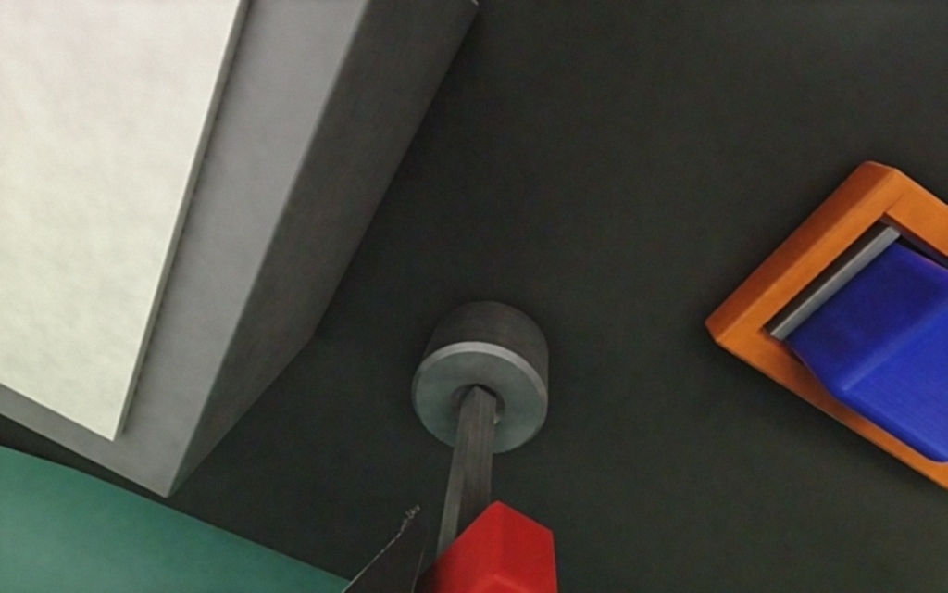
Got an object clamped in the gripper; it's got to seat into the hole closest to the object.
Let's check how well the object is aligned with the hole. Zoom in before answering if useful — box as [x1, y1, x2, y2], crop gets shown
[390, 310, 560, 480]
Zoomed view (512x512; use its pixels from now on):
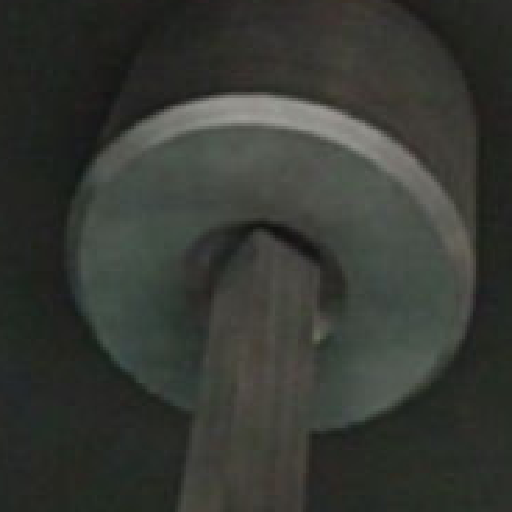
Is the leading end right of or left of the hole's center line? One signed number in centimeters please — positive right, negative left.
0.0
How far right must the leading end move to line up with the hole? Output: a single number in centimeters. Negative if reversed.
0.0
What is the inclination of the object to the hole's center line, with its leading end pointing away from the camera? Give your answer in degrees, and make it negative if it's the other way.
+2
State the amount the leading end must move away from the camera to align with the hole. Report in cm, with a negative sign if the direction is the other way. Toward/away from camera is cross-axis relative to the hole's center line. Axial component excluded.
+0.4
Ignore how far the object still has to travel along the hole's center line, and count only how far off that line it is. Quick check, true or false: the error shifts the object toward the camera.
True
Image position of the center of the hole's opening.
[263, 286]
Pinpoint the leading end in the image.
[268, 269]
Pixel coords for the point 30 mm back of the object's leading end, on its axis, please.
[243, 486]
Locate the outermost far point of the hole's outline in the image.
[250, 346]
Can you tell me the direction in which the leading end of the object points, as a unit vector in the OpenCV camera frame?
[0.08, -0.40, 0.91]
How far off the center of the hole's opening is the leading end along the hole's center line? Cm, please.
0.2 cm
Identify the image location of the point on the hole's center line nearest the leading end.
[260, 301]
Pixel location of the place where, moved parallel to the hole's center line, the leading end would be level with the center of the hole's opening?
[272, 254]
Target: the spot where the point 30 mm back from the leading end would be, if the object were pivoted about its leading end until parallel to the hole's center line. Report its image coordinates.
[220, 492]
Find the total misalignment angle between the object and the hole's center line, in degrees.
4°
